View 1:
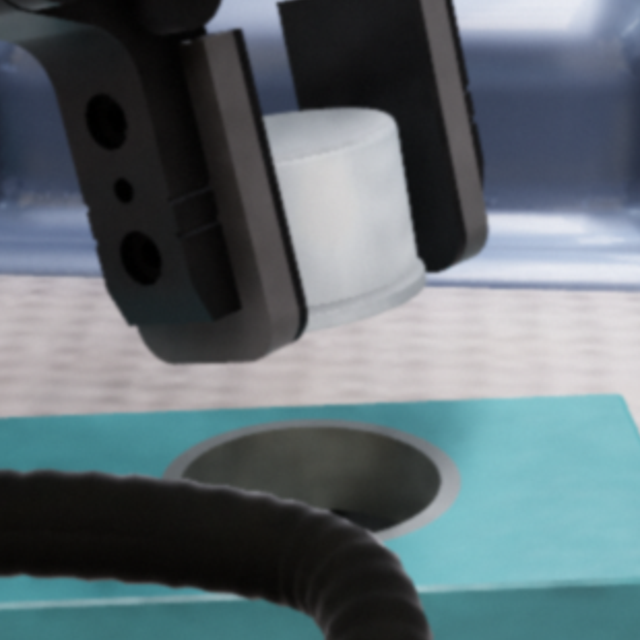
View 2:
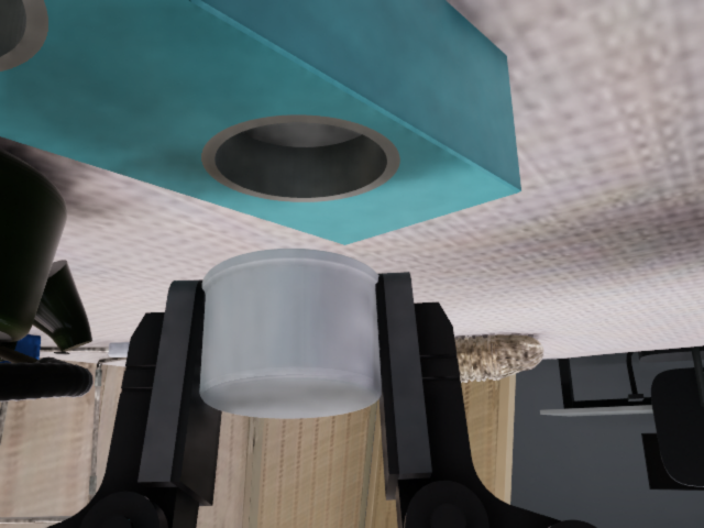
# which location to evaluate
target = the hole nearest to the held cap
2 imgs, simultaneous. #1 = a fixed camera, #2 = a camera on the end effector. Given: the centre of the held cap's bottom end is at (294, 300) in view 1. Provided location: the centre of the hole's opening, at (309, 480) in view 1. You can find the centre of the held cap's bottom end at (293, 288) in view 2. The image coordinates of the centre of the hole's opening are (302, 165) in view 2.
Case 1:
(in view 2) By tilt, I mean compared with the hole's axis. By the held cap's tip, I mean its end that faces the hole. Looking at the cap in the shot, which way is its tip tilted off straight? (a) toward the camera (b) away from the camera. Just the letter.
b

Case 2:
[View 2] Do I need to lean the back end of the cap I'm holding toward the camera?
No.

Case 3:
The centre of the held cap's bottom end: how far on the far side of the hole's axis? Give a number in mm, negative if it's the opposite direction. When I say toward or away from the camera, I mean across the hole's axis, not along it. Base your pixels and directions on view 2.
0

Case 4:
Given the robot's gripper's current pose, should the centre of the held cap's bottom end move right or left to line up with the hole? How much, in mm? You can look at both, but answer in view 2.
right, 2 mm

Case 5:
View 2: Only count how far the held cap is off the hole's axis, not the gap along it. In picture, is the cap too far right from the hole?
No
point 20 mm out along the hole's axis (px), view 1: (306, 341)
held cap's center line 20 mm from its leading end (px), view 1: (269, 146)
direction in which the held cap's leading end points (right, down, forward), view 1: [0.16, 0.94, 0.29]
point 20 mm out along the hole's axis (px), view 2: (302, 258)
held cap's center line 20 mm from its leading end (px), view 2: (292, 391)
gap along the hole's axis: 26 mm
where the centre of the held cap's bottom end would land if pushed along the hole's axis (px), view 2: (294, 164)
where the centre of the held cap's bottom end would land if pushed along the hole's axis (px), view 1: (299, 484)

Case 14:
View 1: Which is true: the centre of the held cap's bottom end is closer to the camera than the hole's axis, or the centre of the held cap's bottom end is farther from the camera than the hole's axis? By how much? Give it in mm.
closer, 1 mm

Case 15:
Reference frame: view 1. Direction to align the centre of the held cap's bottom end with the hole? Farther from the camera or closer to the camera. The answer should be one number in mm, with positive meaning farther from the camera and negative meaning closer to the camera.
1
